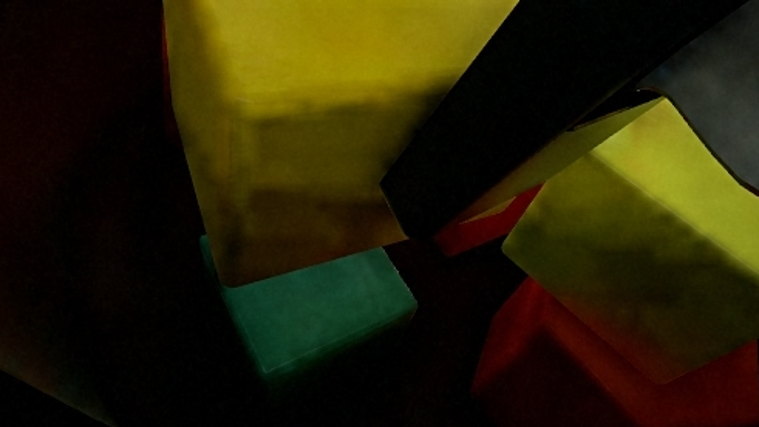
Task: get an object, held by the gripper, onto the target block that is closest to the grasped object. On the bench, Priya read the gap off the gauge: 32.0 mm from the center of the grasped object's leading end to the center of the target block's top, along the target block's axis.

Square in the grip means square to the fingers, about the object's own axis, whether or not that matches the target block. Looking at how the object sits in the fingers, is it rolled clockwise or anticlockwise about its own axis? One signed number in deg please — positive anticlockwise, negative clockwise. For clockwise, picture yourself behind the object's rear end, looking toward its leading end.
-7

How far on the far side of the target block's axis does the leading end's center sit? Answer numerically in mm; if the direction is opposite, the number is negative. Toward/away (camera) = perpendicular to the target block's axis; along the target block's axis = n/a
-0.5

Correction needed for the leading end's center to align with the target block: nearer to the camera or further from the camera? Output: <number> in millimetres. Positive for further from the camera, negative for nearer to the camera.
0.5

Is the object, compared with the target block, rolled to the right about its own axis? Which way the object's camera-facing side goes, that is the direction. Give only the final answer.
no

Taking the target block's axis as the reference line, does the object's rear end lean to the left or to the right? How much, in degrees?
right, 6 degrees

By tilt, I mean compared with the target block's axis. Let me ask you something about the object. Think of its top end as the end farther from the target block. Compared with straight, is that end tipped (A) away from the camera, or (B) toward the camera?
B

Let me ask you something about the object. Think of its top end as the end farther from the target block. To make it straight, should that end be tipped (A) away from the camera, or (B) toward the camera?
A

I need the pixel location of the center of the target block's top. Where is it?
[309, 269]

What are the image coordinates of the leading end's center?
[342, 161]

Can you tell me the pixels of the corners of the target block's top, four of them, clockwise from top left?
[195, 233], [344, 183], [422, 305], [262, 383]

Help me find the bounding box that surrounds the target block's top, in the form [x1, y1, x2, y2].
[195, 183, 422, 383]

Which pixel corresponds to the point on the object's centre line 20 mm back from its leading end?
[382, 45]

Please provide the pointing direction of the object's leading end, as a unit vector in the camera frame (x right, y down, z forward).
[-0.26, 0.51, 0.82]

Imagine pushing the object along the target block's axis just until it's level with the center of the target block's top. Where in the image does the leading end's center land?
[322, 273]

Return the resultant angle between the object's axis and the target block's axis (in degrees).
6 degrees
